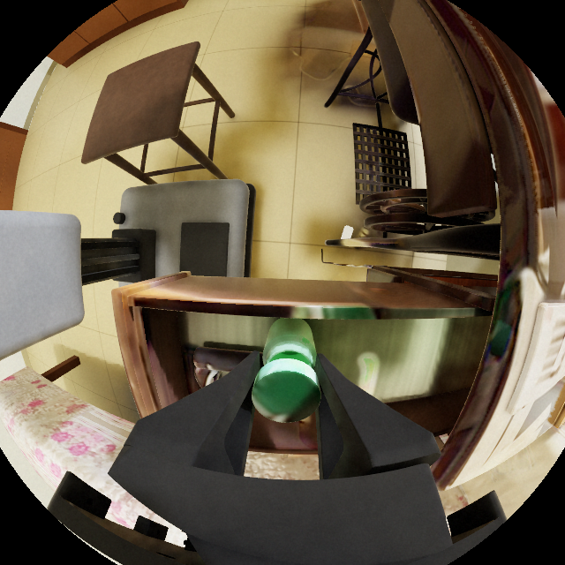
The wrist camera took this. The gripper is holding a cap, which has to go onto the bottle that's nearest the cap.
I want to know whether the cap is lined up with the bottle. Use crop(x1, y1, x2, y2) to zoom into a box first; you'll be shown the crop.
crop(250, 320, 360, 430)
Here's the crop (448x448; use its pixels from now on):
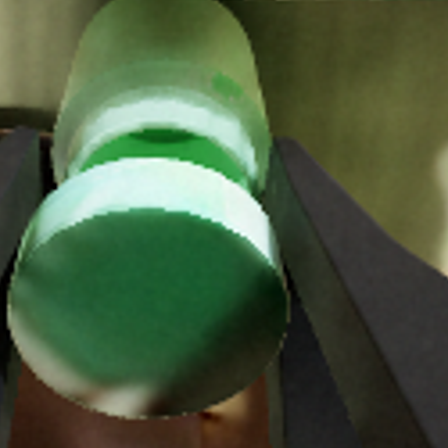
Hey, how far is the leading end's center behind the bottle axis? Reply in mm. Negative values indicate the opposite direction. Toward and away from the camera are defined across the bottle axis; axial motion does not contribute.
2.1
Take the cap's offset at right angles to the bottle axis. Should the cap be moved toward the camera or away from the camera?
toward the camera
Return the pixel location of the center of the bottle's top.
(160, 209)
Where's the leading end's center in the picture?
(149, 266)
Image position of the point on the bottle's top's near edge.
(163, 118)
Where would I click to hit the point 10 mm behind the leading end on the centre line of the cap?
(148, 319)
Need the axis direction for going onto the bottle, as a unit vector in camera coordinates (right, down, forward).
[0.04, -0.16, 0.99]
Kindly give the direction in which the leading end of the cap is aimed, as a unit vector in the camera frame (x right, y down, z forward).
[0.03, -0.15, 0.99]
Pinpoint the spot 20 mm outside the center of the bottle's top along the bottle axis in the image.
(156, 307)
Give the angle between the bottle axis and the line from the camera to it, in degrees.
32°
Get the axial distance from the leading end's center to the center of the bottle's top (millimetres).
9.4 mm
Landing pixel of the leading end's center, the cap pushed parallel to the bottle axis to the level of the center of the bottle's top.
(151, 223)
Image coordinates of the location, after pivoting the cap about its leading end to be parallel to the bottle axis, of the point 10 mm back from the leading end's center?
(146, 319)
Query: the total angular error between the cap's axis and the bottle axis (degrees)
1°
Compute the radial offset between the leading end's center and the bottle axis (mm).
2.3 mm
